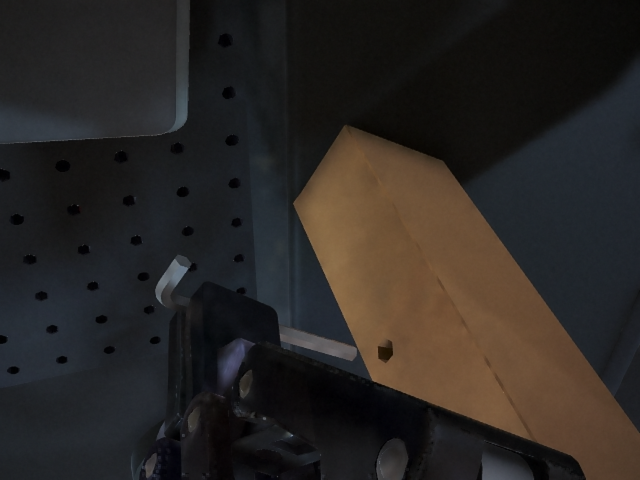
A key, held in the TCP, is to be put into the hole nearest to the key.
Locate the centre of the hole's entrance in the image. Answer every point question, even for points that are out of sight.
(385, 350)
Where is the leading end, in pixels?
(352, 353)
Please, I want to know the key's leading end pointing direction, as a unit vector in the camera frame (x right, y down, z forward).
[0.78, 0.31, 0.54]
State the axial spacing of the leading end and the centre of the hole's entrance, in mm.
16.8
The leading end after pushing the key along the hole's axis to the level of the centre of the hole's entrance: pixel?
(397, 361)
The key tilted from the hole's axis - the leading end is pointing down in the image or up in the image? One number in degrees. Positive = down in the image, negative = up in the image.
6
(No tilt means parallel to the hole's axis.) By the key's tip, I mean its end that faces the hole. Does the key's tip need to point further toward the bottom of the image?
No
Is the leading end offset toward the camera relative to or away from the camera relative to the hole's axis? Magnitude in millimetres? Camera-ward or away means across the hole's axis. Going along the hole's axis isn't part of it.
6.3 mm toward
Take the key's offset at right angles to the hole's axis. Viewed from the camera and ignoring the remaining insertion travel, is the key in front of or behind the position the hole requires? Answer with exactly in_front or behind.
in_front
